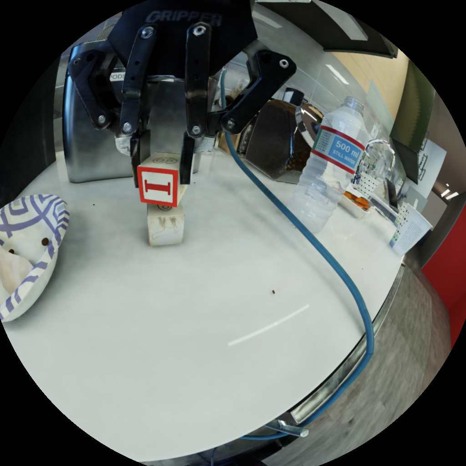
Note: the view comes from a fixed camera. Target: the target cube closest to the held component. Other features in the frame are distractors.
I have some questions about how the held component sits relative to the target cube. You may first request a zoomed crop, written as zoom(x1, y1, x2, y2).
zoom(120, 130, 220, 230)
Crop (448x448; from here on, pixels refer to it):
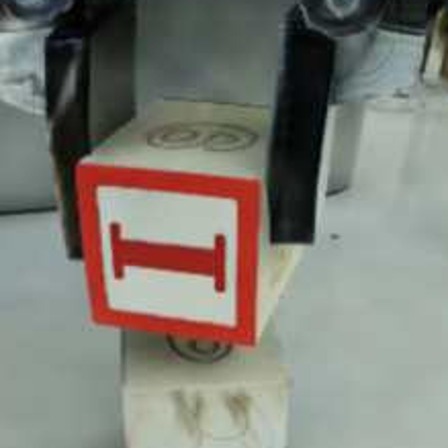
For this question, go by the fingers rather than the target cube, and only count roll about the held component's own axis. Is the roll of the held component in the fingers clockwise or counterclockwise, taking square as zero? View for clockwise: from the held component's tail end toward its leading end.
Clockwise
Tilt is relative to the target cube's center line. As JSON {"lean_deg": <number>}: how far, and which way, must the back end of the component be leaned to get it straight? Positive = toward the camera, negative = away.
{"lean_deg": -5}
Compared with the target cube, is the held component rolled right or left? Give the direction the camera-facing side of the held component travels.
Left
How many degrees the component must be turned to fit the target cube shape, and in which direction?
25° counterclockwise
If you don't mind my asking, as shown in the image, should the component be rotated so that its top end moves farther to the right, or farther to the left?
Its top end should move 4° farther to the right.
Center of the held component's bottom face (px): [202, 286]
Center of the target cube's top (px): [200, 338]
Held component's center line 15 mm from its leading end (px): [200, 212]
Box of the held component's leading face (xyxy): [92, 236, 302, 350]
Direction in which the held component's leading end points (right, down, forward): [-0.20, 0.70, 0.69]
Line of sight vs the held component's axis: 57°
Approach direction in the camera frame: [-0.25, 0.76, 0.60]
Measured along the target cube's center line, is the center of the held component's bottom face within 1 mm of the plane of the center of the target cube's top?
No
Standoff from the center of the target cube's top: 11 mm
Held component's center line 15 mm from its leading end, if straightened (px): [207, 208]
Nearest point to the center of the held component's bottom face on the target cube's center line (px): [202, 286]
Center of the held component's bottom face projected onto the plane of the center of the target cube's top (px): [200, 338]
